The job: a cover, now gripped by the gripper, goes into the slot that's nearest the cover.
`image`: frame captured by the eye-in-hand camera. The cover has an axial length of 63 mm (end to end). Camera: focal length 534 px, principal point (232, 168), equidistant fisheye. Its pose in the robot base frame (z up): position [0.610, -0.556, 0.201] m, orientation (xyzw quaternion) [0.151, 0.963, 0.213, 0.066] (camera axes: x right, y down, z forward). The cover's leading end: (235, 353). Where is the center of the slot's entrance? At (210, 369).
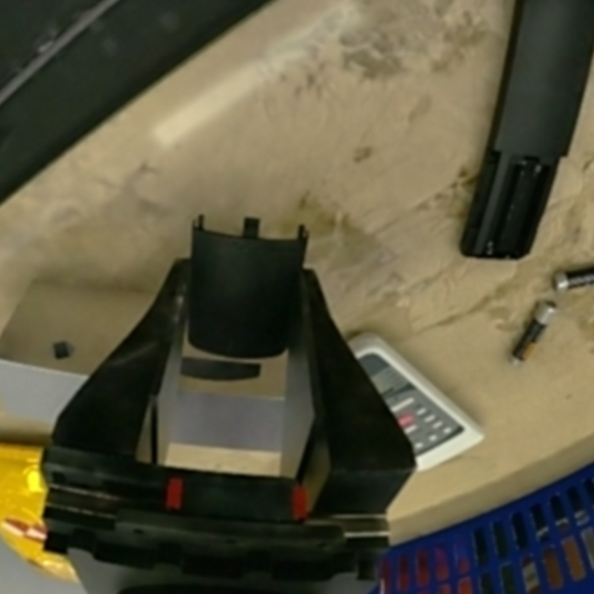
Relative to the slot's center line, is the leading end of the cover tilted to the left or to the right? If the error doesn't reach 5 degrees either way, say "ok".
ok

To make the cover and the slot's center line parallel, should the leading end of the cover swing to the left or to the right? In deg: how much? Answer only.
1.1 degrees right

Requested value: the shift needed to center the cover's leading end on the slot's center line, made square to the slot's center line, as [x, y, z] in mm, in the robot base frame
[9.0, -3.7, -8.9]

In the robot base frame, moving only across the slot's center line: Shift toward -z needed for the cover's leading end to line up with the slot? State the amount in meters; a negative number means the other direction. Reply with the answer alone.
0.0089

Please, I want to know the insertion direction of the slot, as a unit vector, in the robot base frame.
[0.38, 0.93, 0.00]

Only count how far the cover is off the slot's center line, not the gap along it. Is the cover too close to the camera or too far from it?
Too close

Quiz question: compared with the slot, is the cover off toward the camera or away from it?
Toward it

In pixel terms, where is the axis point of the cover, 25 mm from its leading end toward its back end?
(241, 305)

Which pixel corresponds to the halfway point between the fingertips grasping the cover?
(243, 290)

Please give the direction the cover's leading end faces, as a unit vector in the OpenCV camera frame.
[-0.08, 0.89, 0.45]

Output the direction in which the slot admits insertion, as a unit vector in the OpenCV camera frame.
[-0.06, 0.90, 0.43]

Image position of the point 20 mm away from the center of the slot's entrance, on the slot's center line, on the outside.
(212, 336)

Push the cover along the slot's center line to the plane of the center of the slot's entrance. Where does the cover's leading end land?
(232, 387)
